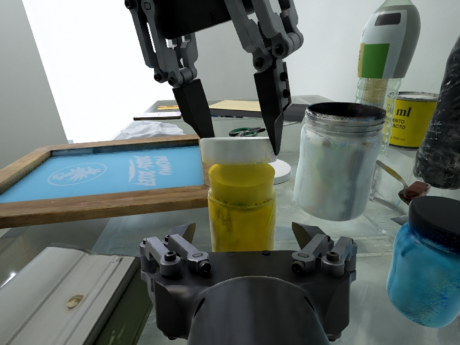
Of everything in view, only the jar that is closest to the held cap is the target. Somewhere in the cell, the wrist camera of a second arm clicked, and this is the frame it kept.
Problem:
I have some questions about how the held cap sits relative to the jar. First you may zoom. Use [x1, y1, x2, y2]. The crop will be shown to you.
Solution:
[130, 50, 290, 210]
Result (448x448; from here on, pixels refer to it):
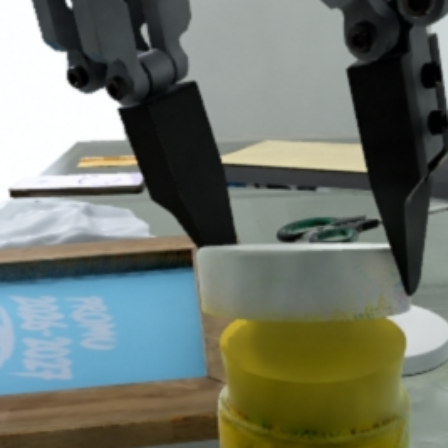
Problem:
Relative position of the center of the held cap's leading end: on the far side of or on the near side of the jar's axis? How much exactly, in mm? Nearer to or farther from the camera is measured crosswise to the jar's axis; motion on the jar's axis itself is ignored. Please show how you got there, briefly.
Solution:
Bottom at [305, 307], jar at [312, 337]
Gap along the axis ≈ 11.2 mm
Pushed straight on, it lands at [305, 343]
Its miss has a component of 6.0 px to the near side
Scale that way ≈ 1.51 px/mm
Offset = 6.0 / 1.51 = 4.0 mm
So: 4.0 mm to the near side
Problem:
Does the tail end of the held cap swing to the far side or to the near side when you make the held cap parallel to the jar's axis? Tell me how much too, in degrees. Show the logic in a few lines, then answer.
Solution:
Bottom at [305, 307]
10 mm back along its center line: [305, 271]
If it were straight, that would be at [305, 273]
The difference has a component of 3.5 px to the far side
At about 1.26 px/mm, that's 3.5 / 1.26 = 2.8 mm
Its tail end leans asin(2.8 / 10) = 16° that way, so its bottom points to the near side
So: 16° to the near side
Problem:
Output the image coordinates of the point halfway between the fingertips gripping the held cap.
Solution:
[319, 293]
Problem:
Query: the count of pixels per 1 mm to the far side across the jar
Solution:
1.5
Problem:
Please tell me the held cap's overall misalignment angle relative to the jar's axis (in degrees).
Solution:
16
